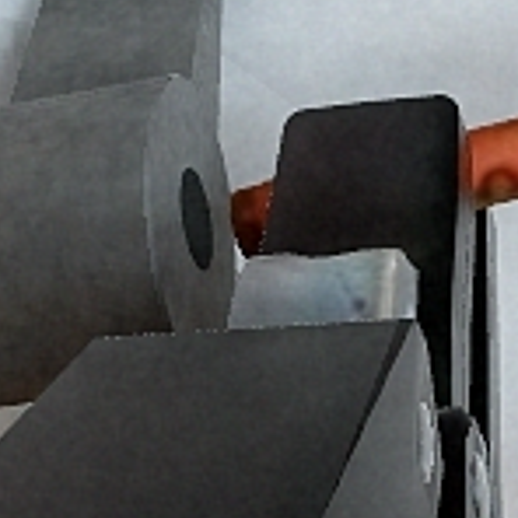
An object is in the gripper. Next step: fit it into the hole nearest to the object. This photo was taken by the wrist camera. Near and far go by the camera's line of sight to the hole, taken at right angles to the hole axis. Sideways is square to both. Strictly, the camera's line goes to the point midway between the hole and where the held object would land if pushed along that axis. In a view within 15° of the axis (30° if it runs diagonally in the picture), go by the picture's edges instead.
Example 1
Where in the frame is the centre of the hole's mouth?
(196, 218)
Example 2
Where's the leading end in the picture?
(239, 227)
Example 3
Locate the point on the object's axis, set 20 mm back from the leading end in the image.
(397, 188)
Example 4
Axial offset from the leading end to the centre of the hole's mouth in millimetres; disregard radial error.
4 mm
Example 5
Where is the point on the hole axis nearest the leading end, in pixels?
(229, 213)
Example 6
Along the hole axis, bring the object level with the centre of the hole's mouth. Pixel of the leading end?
(207, 232)
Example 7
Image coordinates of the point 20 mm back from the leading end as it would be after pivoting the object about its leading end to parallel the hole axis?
(399, 201)
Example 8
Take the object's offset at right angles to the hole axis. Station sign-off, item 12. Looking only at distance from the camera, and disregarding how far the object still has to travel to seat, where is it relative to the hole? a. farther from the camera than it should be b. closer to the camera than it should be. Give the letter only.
a
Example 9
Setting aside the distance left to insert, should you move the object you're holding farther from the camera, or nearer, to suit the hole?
Nearer
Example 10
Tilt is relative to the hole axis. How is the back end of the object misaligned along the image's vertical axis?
Tilted up
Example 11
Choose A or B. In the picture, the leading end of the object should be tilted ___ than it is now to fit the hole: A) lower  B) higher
B
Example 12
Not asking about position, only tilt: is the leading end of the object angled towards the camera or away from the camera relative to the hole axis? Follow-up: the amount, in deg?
1 degree towards
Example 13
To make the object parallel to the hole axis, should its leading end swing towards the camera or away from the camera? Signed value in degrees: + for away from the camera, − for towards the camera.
1
